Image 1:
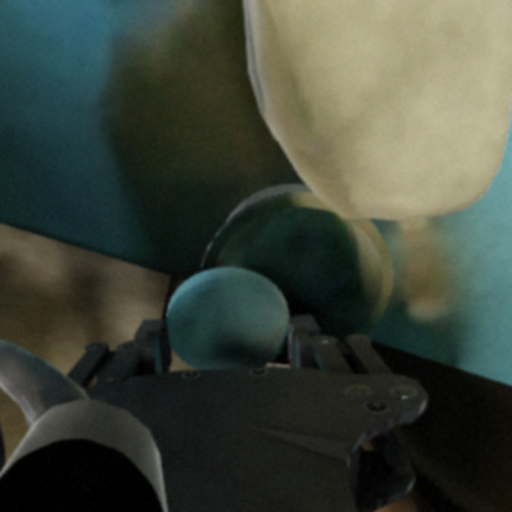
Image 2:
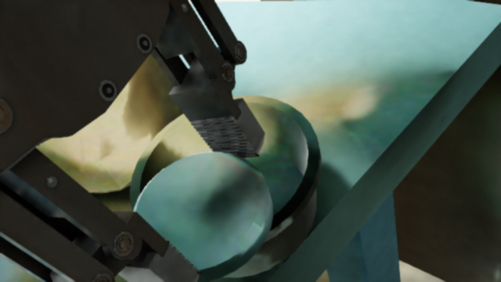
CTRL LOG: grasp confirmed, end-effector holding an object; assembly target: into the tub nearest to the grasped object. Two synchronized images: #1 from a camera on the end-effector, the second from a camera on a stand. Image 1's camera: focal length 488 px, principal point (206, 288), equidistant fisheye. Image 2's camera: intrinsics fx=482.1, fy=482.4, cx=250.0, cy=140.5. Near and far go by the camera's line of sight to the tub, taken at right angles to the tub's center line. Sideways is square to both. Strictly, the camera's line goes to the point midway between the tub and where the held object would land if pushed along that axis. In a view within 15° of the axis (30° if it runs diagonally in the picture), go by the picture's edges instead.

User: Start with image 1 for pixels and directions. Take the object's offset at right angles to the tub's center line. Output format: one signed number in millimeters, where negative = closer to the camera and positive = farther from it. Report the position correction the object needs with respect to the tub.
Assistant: -6.2
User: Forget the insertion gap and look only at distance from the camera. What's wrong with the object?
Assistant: Too far from the camera.
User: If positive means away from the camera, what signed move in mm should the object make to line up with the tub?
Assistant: -6.2 mm
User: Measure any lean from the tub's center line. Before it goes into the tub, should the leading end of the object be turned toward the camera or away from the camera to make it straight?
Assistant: away
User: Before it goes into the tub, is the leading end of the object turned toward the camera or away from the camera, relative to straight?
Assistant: toward
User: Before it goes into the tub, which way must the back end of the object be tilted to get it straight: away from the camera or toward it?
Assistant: The back end must be tilted 2.8° toward the camera.
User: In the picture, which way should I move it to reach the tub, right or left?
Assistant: right
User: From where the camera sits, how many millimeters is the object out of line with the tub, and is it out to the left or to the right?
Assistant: 26.3 mm, to the left
